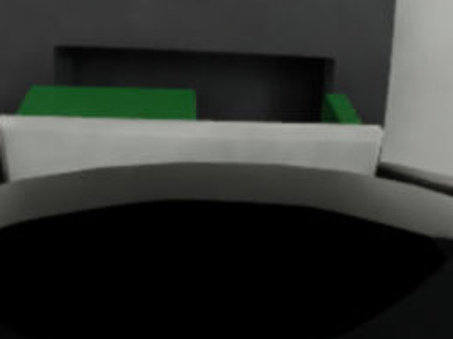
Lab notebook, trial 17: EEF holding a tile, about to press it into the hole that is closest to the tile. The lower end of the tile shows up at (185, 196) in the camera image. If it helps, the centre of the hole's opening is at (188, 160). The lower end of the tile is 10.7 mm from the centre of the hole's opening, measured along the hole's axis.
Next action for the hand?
Swing the tile's tail end 9° left and 9° closer to the camera, pivoting on its leading end. Shift the tile 1.5 mm left and 3.5 mm closer to the camera. Then guide it straight in.

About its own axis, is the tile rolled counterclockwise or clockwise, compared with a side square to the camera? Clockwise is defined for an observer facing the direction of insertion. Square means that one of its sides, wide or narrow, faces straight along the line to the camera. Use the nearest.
clockwise
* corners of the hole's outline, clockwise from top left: (53, 45), (335, 58), (313, 264), (61, 245)
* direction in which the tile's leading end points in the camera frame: [0.00, -0.43, 0.90]
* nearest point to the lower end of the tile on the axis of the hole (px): (182, 178)
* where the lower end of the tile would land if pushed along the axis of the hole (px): (190, 176)
